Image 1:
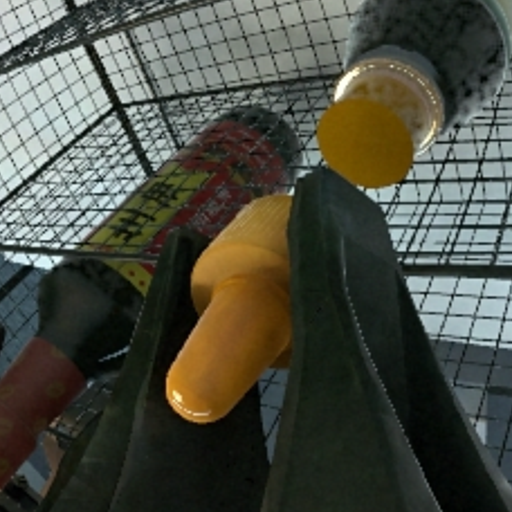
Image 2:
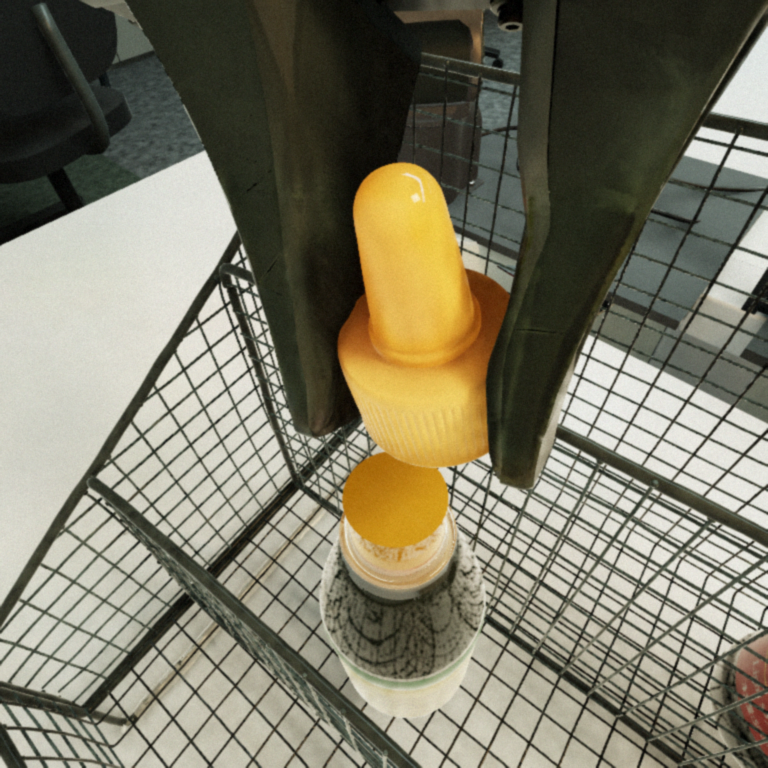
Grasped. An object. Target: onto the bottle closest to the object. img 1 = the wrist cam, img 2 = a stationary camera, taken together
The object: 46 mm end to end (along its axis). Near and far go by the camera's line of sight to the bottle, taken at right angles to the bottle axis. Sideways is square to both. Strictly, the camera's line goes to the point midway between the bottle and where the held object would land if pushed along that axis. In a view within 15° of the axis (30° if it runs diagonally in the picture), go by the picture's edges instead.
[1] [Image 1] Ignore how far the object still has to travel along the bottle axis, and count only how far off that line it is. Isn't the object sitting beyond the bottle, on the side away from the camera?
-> Yes
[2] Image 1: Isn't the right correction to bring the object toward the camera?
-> Yes
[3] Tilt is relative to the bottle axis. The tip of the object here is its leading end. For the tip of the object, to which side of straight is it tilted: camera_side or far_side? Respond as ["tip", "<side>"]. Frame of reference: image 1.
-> ["tip", "far_side"]
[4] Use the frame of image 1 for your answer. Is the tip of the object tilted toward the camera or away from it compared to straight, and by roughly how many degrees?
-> Away from the camera, 10°
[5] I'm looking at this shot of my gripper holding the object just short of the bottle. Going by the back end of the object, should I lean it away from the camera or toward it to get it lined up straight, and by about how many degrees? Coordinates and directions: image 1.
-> Away from the camera, 10°
